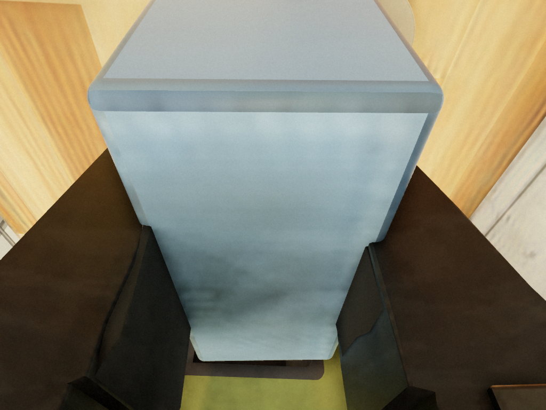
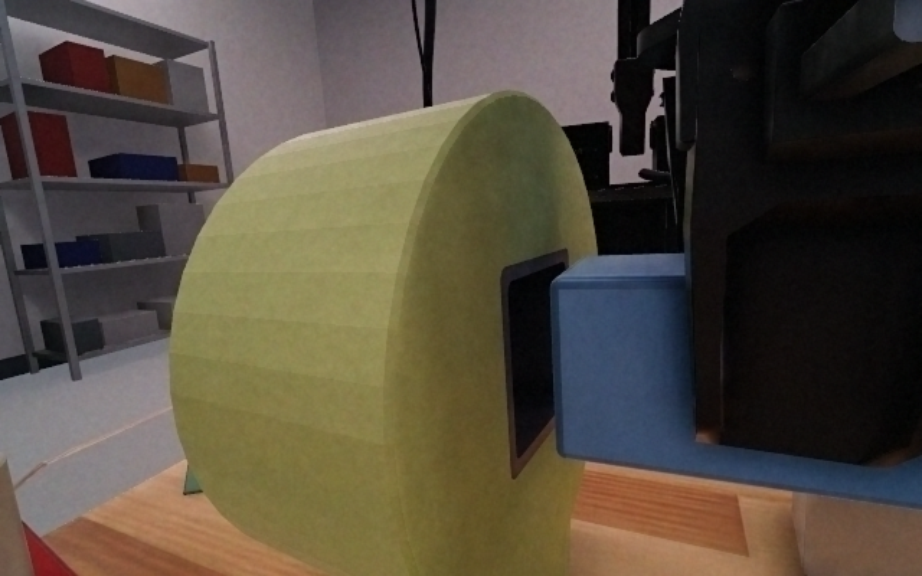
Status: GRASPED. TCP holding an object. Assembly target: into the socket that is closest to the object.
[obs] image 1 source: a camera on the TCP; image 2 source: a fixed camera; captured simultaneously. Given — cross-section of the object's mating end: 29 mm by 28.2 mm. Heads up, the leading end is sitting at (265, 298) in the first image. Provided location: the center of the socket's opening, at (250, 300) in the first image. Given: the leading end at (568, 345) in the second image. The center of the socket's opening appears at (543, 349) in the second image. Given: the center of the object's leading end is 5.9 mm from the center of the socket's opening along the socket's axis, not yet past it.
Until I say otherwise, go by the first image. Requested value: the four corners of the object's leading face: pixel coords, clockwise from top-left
(212, 248), (318, 248), (333, 361), (197, 363)
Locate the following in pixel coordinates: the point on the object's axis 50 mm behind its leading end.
(268, 109)
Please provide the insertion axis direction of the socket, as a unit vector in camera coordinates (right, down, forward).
[-0.13, 0.67, 0.73]
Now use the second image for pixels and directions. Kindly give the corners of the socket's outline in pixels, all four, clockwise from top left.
(507, 282), (565, 260), (569, 396), (516, 462)
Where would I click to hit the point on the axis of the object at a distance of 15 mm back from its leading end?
(660, 350)
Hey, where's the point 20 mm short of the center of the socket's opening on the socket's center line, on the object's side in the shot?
(657, 359)
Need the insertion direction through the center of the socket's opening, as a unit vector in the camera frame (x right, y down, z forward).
[-0.86, -0.02, 0.50]
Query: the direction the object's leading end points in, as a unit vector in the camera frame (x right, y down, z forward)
[-0.91, 0.00, 0.41]
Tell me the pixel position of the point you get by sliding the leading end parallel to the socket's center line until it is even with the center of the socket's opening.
(537, 342)
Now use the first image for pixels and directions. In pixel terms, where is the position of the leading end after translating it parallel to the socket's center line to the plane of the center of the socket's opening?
(262, 309)
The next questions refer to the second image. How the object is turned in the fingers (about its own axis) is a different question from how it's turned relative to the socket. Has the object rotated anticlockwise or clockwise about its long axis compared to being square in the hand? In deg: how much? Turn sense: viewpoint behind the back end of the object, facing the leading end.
Clockwise, 1°
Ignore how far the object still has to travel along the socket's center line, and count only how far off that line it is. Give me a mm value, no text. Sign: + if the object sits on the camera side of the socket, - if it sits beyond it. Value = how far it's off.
4
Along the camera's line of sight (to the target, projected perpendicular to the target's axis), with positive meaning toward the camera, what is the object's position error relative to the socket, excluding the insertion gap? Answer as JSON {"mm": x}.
{"mm": 4}
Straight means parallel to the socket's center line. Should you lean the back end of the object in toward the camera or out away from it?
toward
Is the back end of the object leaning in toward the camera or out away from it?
away
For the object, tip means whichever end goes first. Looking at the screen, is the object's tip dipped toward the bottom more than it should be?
Yes
